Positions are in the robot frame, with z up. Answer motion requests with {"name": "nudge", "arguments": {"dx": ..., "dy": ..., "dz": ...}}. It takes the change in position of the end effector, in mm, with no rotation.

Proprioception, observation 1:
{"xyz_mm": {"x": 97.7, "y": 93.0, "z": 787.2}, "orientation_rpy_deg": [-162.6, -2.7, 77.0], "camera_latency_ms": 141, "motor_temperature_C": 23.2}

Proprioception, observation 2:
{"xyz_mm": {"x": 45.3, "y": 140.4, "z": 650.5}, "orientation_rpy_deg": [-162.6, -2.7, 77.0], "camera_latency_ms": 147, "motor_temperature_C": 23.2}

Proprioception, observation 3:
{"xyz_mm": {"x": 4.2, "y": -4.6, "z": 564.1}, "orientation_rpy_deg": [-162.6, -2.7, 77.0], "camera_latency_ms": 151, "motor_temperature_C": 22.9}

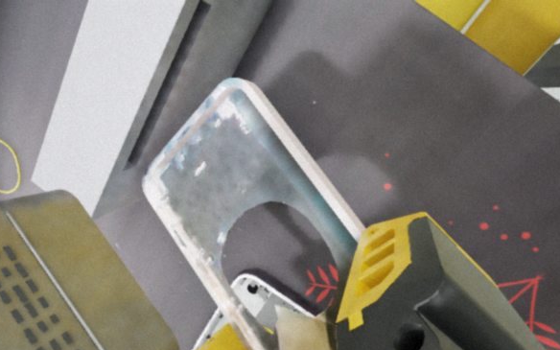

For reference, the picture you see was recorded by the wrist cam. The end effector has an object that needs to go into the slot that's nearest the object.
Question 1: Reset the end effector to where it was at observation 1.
{"name": "nudge", "arguments": {"dx": 93.5, "dy": 97.6, "dz": 223.1}}

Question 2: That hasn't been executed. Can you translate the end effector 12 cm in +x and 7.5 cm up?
{"name": "nudge", "arguments": {"dx": 120.0, "dy": 0.0, "dz": 75.0}}
